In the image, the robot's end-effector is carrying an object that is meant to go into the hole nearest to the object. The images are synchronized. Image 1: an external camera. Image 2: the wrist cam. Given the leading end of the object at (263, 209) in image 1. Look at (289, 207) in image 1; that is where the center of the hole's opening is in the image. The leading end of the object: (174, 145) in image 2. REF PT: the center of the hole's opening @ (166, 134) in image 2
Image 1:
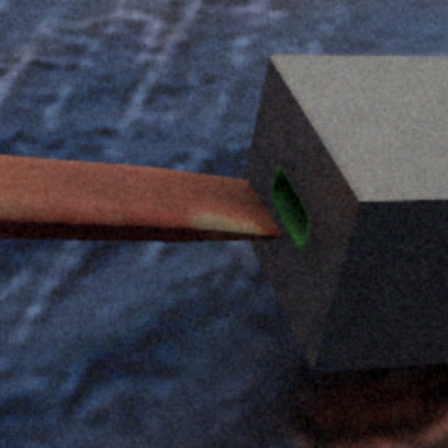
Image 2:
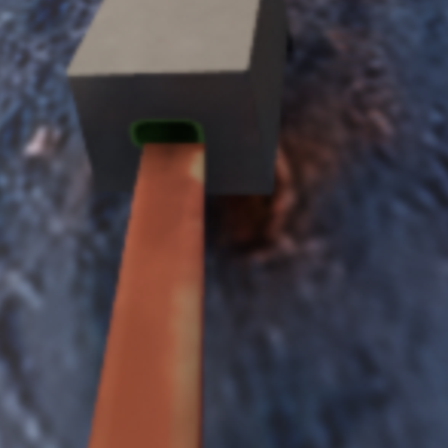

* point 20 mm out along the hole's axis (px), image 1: (137, 212)
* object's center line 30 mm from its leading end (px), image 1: (45, 198)
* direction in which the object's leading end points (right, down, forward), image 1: [0.82, 0.04, 0.57]
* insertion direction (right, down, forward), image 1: [0.94, -0.03, 0.33]
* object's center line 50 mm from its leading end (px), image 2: (147, 398)
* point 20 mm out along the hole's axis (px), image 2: (139, 229)
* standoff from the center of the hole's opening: 4.9 mm
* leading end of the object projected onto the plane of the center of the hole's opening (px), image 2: (179, 124)
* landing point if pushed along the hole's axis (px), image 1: (300, 207)
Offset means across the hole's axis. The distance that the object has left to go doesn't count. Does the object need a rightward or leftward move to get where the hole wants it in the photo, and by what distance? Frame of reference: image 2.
Leftward, 1.8 mm
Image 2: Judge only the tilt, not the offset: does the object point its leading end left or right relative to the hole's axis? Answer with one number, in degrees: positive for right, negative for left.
-5
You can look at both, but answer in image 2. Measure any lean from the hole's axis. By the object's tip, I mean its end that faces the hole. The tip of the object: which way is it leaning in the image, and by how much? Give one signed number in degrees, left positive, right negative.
5°
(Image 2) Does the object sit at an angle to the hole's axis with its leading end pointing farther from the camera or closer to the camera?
farther
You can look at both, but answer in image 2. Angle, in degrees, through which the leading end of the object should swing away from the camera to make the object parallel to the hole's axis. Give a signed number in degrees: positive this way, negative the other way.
-15
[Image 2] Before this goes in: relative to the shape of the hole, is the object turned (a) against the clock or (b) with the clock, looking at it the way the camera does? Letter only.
b
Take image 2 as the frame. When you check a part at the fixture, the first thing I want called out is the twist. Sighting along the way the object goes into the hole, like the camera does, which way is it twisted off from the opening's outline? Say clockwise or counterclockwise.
clockwise
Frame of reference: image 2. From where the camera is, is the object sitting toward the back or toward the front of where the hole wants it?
front
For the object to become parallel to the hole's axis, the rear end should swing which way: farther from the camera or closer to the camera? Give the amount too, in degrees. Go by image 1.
farther, 16°
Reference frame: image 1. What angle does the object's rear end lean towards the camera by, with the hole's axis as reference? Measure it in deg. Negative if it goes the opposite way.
+16
